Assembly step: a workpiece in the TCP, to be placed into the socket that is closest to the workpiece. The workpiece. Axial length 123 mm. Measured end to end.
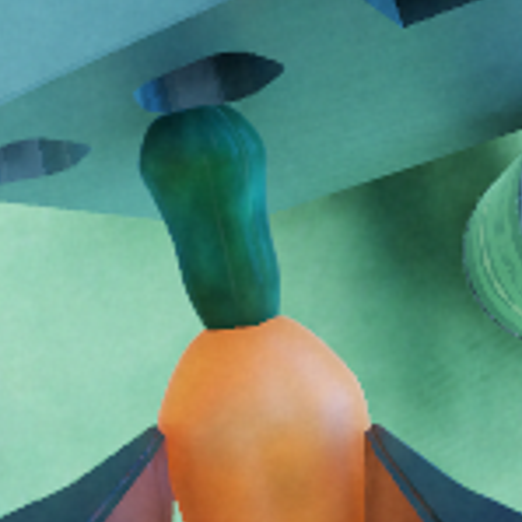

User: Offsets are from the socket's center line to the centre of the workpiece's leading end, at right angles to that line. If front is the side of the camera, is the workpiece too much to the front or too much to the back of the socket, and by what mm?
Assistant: Too much to the back, 4 mm.
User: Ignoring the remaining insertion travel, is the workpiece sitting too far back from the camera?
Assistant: Yes.
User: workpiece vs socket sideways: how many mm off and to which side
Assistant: 4 mm, left
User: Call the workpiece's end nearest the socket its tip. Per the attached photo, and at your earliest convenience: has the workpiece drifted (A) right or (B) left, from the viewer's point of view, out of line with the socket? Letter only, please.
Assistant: B
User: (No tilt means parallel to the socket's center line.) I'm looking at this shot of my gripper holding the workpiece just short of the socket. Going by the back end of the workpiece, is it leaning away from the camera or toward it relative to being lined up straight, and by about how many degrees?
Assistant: Away from the camera, 12°
